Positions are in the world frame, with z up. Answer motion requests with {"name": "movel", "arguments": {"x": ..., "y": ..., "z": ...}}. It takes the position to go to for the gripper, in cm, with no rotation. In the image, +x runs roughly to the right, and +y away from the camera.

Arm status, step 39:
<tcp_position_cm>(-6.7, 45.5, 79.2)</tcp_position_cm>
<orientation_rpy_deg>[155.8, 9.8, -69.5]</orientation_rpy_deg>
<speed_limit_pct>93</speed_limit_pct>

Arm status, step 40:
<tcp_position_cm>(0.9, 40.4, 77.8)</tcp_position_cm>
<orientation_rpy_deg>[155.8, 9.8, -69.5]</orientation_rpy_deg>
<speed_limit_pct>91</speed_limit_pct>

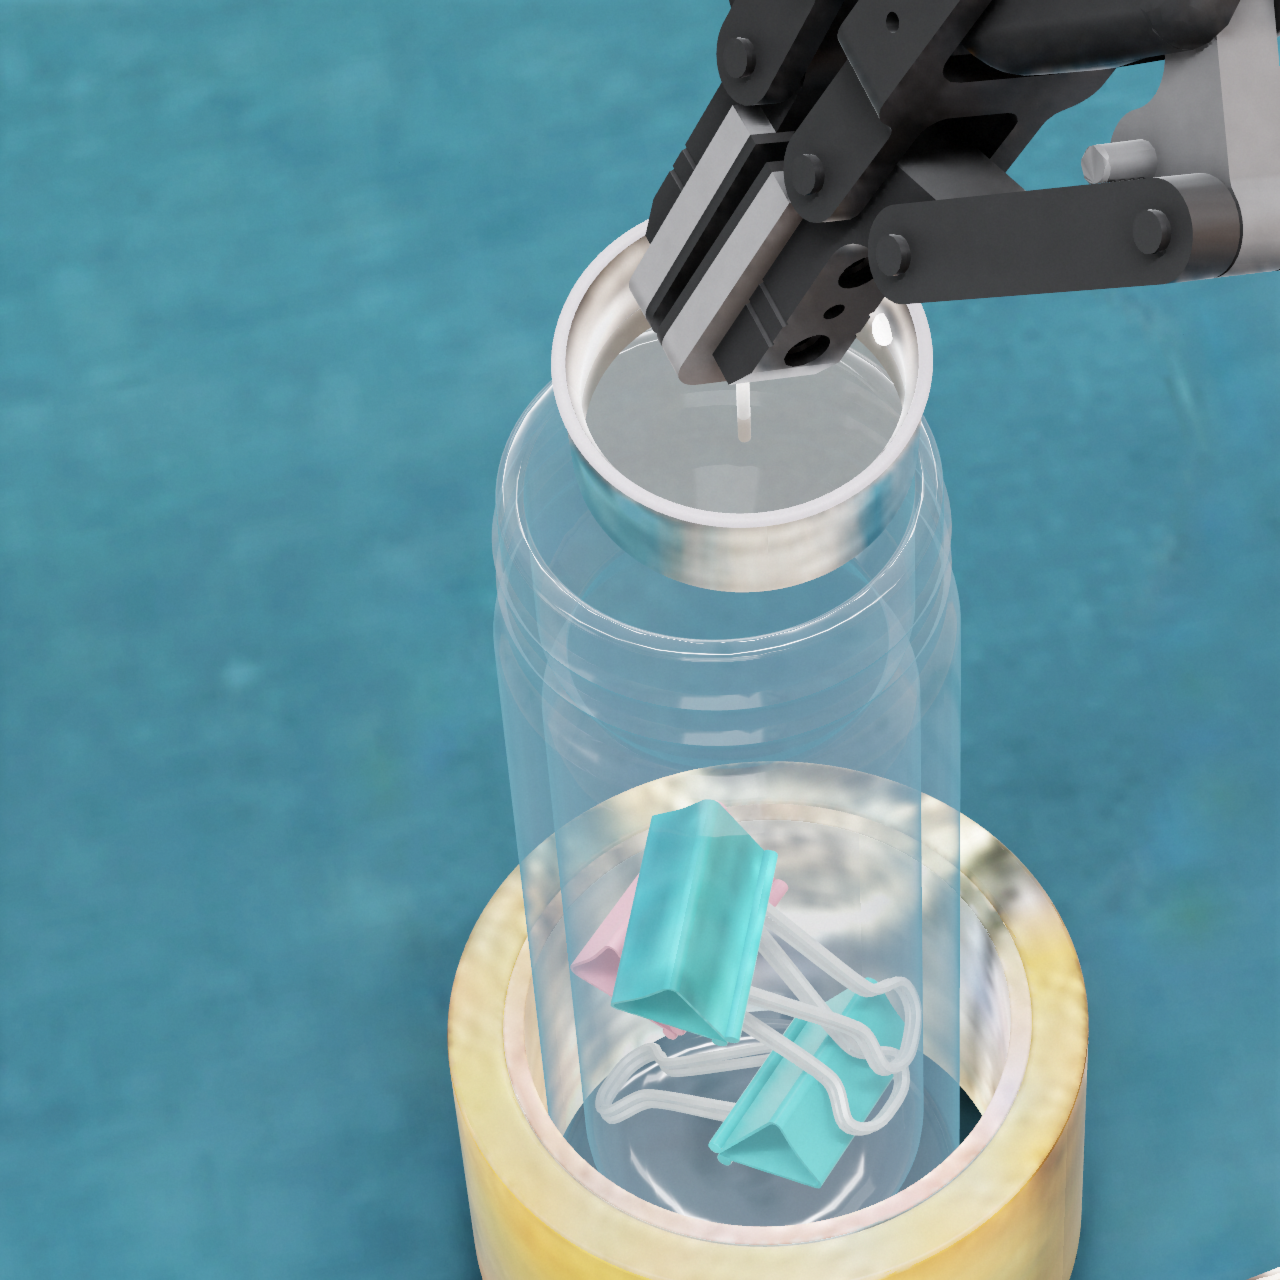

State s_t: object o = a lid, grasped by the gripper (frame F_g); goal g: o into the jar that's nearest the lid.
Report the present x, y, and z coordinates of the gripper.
(0.9, 40.4, 77.8)

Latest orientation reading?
[155.8, 9.8, -69.5]

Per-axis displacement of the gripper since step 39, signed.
(7.6, -5.1, -1.4)

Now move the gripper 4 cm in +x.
{"name": "movel", "arguments": {"x": 4.9, "y": 40.4, "z": 77.8}}

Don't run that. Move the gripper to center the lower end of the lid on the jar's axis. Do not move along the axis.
{"name": "movel", "arguments": {"x": 0.5, "y": 40.2, "z": 77.8}}
